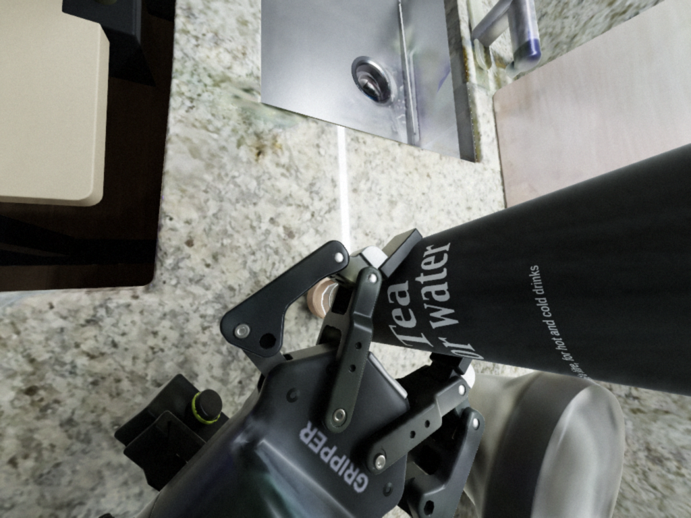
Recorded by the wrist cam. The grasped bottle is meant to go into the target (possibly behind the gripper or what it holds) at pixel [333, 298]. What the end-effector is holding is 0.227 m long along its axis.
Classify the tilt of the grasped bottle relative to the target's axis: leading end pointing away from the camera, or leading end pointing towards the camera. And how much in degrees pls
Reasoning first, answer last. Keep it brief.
Leading end at [338, 301]
50 mm back along its center line: [366, 299]
If it were straight, that would be at [361, 304]
The difference has a component of 4.2 px away from the camera
At about 1.02 px/mm, that's 4.2 / 1.02 = 4.1 mm
Its tail end leans asin(4.1 / 50) = 5° that way, so its leading end points towards the camera
Answer: towards, 5 deg
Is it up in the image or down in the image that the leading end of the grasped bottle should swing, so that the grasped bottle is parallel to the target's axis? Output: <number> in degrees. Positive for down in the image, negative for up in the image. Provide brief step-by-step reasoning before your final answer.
Leading end at [338, 301]
50 mm back along its center line: [366, 299]
If it were straight, that would be at [361, 304]
The difference has a component of 5.8 px up in the image
At about 1.18 px/mm, that's 5.8 / 1.18 = 4.9 mm
Its tail end leans asin(4.9 / 50) = 6° that way, so its leading end points down in the image
Answer: -6
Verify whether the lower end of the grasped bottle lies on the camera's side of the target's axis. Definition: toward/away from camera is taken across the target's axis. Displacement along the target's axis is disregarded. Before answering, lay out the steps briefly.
Leading end at [338, 301], target at [333, 298]
Gap along the axis ≈ 9.1 mm
Pushed straight in, it lands at [335, 301]
Its miss has a component of 2.5 px away from the camera
Scale that way ≈ 0.85 px/mm
Offset = 2.5 / 0.85 = 2.9 mm
Answer: no
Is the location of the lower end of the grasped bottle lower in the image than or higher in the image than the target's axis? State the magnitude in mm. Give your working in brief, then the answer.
Leading end at [338, 301], target at [333, 298]
Gap along the axis ≈ 9.1 mm
Pushed straight in, it lands at [335, 301]
Its miss has a component of 2.2 px down in the image
Scale that way ≈ 0.94 px/mm
Offset = 2.2 / 0.94 = 2.3 mm
Answer: lower, 2.3 mm
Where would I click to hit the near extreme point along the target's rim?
[314, 296]
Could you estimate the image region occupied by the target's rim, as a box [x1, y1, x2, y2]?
[314, 279, 350, 318]
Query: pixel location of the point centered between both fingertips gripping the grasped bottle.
[446, 273]
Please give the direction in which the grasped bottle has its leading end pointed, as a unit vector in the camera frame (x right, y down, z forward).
[-0.50, 0.20, 0.84]
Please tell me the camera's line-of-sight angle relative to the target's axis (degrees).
22 deg
